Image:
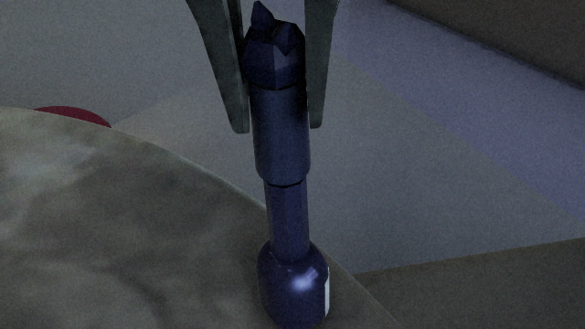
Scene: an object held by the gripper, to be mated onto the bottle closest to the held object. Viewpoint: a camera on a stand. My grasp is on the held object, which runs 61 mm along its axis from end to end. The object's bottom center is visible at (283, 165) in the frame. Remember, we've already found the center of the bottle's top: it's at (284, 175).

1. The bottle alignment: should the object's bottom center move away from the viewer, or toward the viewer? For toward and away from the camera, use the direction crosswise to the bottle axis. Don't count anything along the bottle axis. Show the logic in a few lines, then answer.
Bottom at (283, 165), bottle at (284, 175)
Gap along the axis ≈ 2.2 mm
Pushed straight on, it lands at (283, 170)
Its miss has a component of 5.1 px away from the viewer
Scale that way ≈ 1.53 px/mm
Offset = 5.1 / 1.53 = 3.3 mm
Answer: toward
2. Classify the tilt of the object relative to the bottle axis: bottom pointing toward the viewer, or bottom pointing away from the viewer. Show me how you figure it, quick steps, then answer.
Bottom at (283, 165)
50 mm back along its center line: (274, 46)
If it were straight, that would be at (274, 34)
The difference has a component of 9.6 px toward the viewer
At about 1.11 px/mm, that's 9.6 / 1.11 = 8.6 mm
Its top leans asin(8.6 / 50) = 10° that way, so its bottom points away from the viewer
Answer: away
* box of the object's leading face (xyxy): [256, 147, 310, 185]
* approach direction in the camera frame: [0.04, 0.83, 0.56]
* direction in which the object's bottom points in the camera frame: [0.04, 0.72, 0.69]
